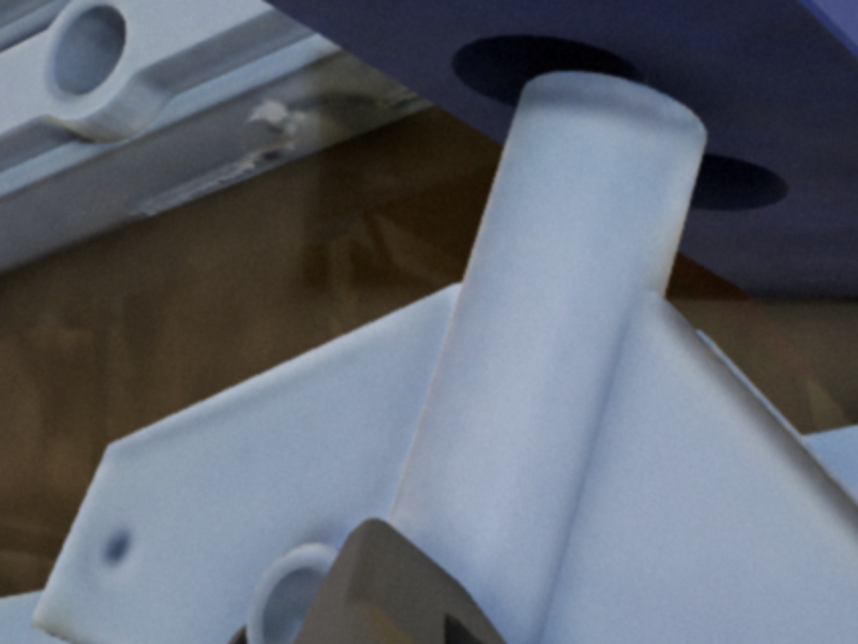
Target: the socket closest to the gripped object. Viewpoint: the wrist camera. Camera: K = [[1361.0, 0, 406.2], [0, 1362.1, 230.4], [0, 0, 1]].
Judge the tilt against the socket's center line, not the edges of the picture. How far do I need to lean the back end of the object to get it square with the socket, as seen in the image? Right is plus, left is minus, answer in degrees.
7°
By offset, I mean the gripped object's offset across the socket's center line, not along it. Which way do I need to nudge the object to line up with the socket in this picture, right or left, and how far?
Left, 8.5 mm
